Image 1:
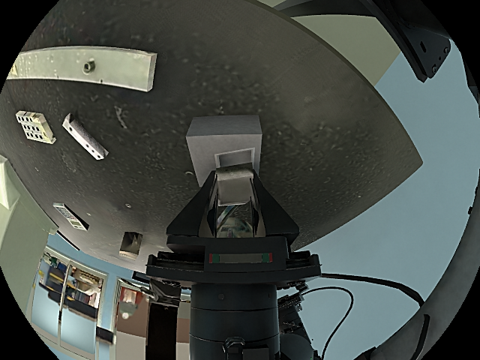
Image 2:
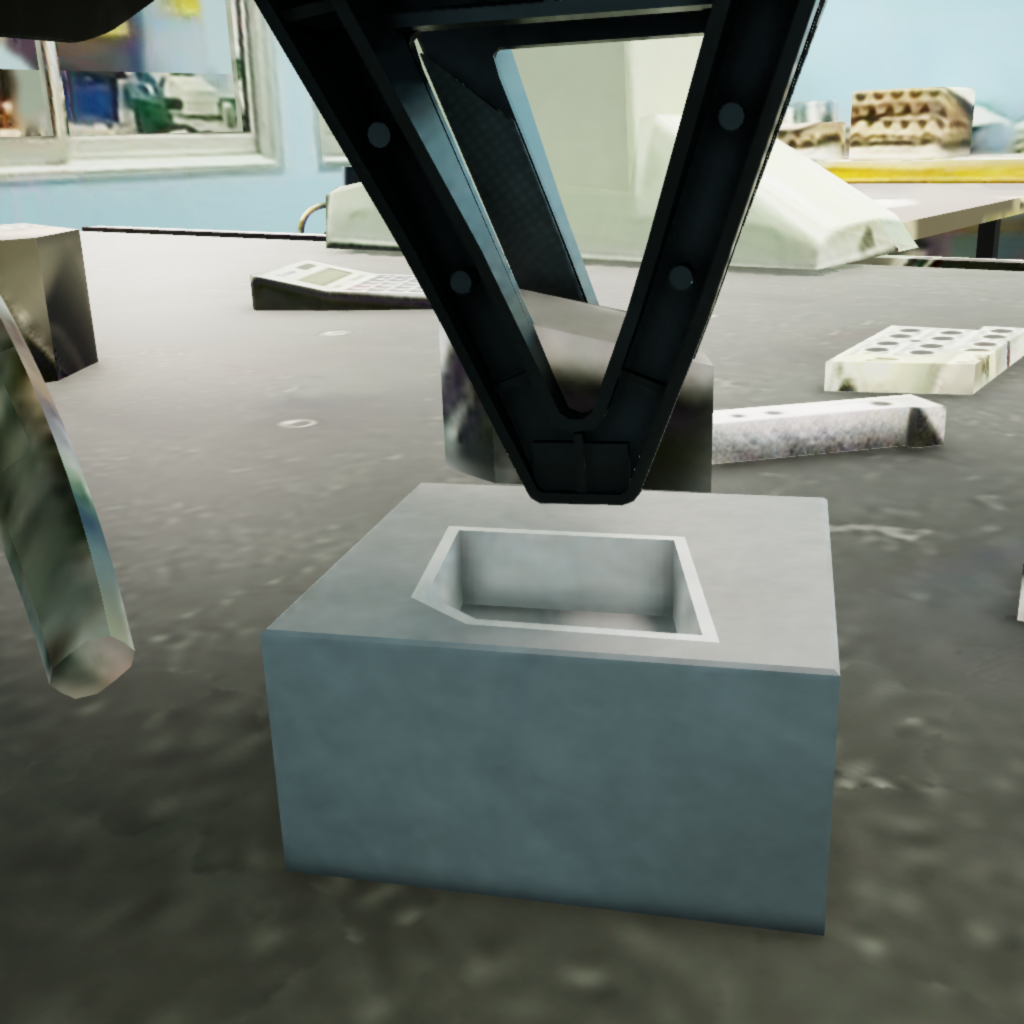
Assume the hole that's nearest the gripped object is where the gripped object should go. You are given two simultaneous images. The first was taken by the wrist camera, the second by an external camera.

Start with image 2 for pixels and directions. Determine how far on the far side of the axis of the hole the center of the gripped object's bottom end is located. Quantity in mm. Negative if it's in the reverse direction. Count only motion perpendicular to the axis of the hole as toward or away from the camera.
-0.2
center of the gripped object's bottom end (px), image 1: (234, 177)
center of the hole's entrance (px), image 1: (234, 165)
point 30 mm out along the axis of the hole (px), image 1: (234, 187)
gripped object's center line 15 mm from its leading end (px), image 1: (234, 189)
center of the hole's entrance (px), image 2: (565, 576)
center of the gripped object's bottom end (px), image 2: (578, 453)
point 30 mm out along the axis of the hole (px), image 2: (561, 375)
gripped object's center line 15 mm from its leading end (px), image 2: (576, 348)
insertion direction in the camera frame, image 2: [0.03, 0.95, 0.31]
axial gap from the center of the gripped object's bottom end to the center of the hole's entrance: 18.8 mm
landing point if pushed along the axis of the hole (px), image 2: (580, 576)
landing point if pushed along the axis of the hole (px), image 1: (234, 163)
